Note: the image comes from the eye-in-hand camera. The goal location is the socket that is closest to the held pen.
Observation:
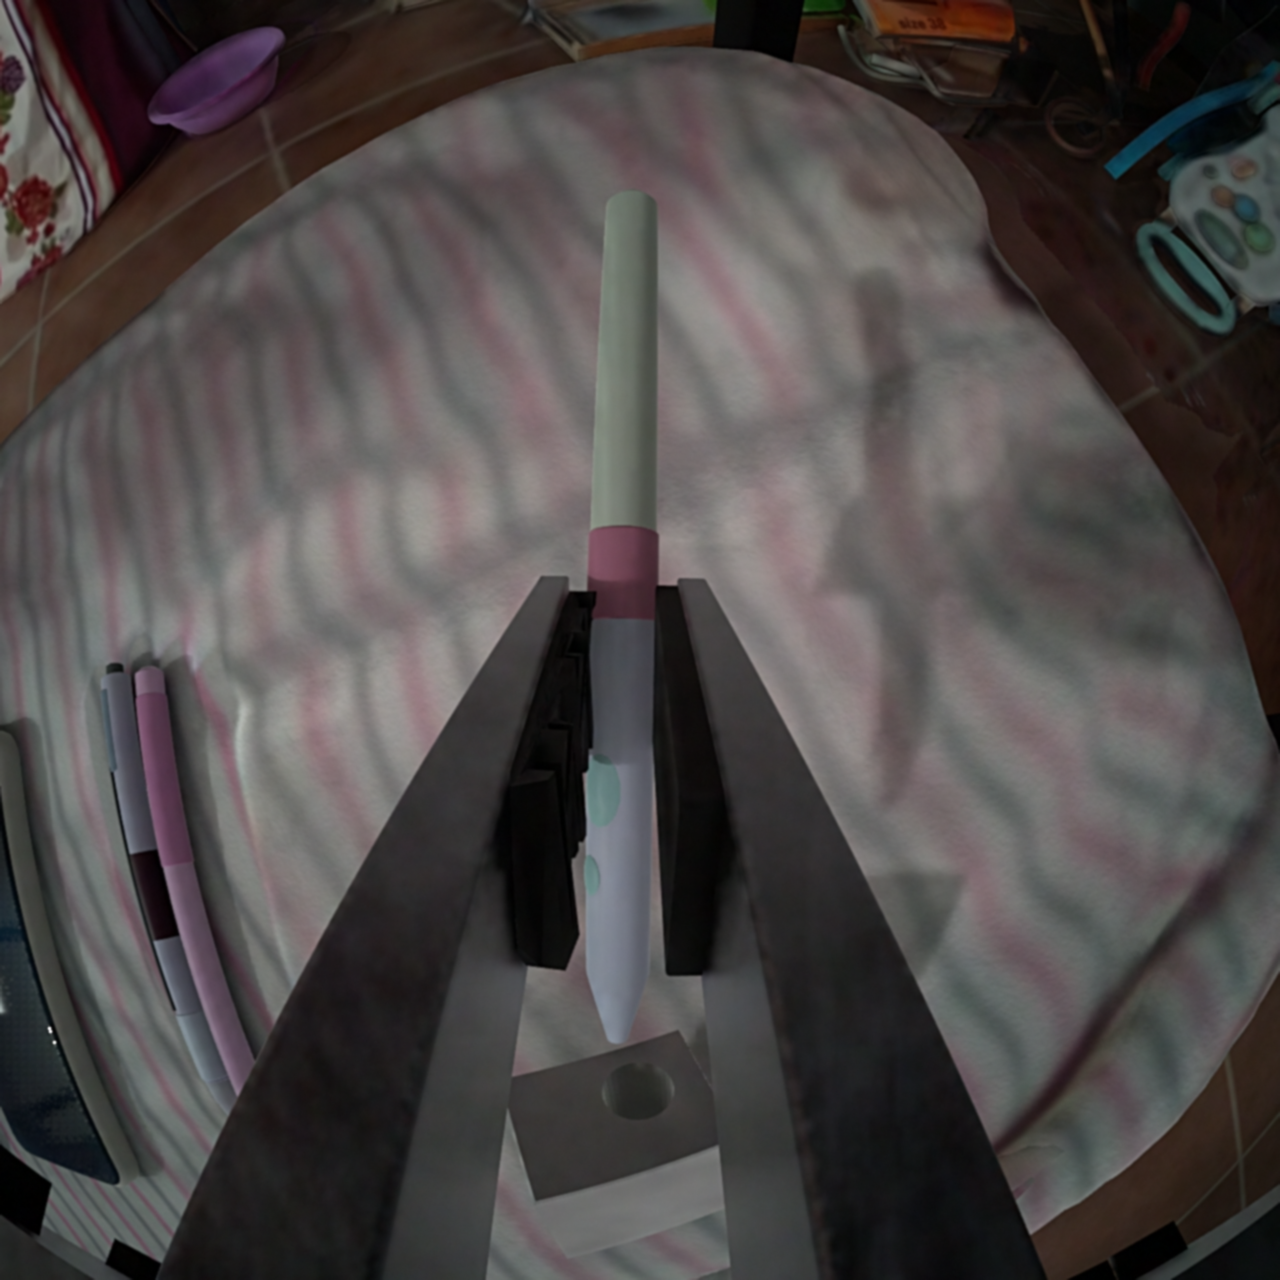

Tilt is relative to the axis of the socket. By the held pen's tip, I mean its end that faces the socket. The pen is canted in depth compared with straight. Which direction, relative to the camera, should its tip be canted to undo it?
Away from the camera

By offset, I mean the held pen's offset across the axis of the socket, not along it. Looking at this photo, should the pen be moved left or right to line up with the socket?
It should be moved right.

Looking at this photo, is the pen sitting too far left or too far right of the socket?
It's sitting too far left.

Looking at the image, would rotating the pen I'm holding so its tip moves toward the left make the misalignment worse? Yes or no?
Yes

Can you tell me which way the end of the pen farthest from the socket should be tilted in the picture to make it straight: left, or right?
Left

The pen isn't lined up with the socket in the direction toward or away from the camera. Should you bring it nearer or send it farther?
Nearer

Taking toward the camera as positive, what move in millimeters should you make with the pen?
2 mm
